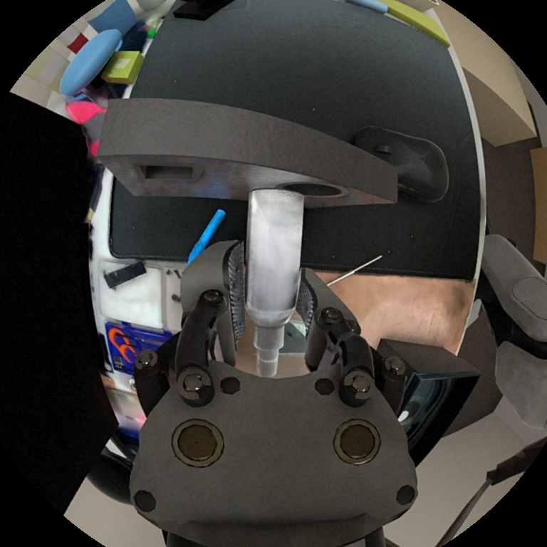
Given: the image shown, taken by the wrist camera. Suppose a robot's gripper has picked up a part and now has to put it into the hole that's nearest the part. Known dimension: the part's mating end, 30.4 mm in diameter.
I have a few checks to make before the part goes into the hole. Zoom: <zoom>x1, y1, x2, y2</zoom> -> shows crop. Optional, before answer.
<zoom>170, 140, 420, 390</zoom>
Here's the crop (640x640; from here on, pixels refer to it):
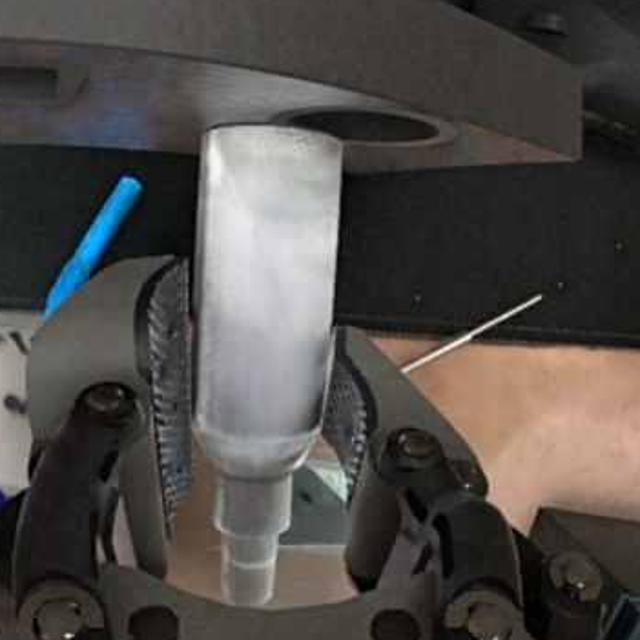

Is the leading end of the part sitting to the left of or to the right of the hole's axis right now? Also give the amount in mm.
19.3 mm left

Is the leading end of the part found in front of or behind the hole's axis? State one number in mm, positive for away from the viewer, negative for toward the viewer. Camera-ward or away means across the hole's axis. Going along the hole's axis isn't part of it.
+5.9
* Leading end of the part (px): (272, 129)
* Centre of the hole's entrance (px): (363, 128)
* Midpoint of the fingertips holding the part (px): (258, 339)
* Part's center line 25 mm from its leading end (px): (265, 241)
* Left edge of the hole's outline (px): (285, 123)
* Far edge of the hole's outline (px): (357, 141)
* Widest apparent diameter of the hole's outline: 154 px
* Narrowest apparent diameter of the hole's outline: 31 px
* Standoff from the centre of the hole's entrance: 0.3 mm
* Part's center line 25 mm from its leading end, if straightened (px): (266, 241)
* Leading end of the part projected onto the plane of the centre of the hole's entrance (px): (272, 128)
